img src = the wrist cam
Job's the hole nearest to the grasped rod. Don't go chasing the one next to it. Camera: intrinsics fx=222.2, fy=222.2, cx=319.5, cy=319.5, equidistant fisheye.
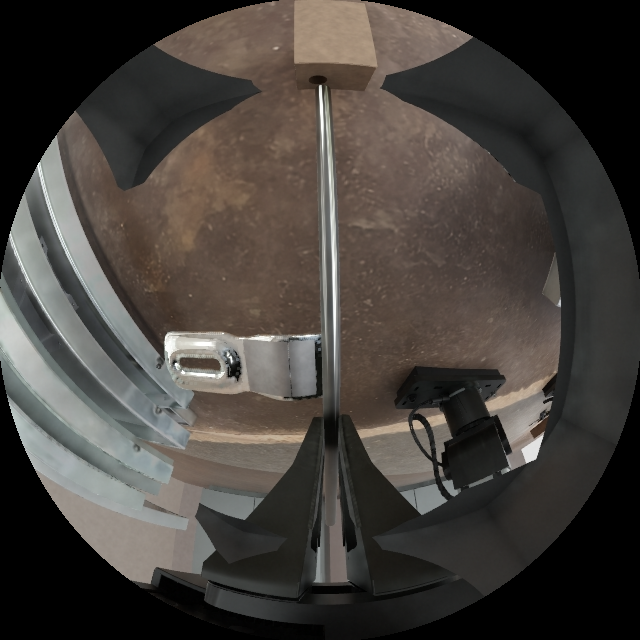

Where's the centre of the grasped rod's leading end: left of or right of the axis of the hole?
right
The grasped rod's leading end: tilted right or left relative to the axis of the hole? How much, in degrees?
0 degrees
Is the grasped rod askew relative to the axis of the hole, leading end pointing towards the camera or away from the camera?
away
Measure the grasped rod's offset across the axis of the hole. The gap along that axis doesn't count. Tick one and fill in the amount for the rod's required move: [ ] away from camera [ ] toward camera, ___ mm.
Toward camera, 1.5 mm
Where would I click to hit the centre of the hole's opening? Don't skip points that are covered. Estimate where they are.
[317, 79]
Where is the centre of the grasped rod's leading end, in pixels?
[322, 88]
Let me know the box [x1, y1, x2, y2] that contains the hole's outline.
[308, 75, 327, 84]
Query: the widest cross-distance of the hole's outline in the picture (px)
19 px
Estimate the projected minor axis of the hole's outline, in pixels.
9 px
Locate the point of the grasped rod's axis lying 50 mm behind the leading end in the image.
[326, 167]
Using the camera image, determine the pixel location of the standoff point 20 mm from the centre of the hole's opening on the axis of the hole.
[319, 110]
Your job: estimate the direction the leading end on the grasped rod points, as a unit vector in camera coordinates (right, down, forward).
[-0.03, -0.98, -0.19]
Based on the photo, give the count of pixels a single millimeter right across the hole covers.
2.1
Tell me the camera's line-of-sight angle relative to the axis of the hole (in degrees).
54 degrees
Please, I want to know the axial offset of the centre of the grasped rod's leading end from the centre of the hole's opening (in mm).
4.9 mm
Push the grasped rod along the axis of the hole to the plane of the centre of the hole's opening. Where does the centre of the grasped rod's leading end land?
[322, 81]
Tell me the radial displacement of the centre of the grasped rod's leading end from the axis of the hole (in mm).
2.6 mm
